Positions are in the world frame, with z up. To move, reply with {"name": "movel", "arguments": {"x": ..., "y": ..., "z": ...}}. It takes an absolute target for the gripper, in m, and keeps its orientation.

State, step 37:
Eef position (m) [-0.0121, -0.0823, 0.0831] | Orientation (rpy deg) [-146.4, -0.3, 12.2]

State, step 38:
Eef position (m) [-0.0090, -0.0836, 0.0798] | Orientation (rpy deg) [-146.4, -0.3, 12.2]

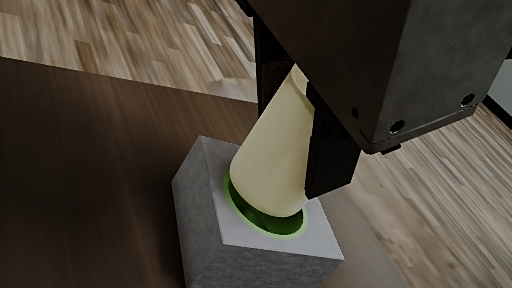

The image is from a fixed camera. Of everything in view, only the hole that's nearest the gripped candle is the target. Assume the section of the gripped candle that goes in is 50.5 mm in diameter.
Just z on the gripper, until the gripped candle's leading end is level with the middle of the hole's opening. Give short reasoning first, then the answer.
Now at [-0.0090, -0.0836, 0.0798]
Move by [0.0000, 0.0000, -0.0018]
x: -0.0090 + 0.0000 = -0.0090
y: -0.0836 + 0.0000 = -0.0836
z: 0.0798 - 0.0018 = 0.0780
Answer: {"name": "movel", "arguments": {"x": -0.0090, "y": -0.0836, "z": 0.0780}}
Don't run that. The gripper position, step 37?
[-0.0121, -0.0823, 0.0831]
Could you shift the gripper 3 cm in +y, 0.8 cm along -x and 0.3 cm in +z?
{"name": "movel", "arguments": {"x": -0.0170, "y": -0.0536, "z": 0.0828}}
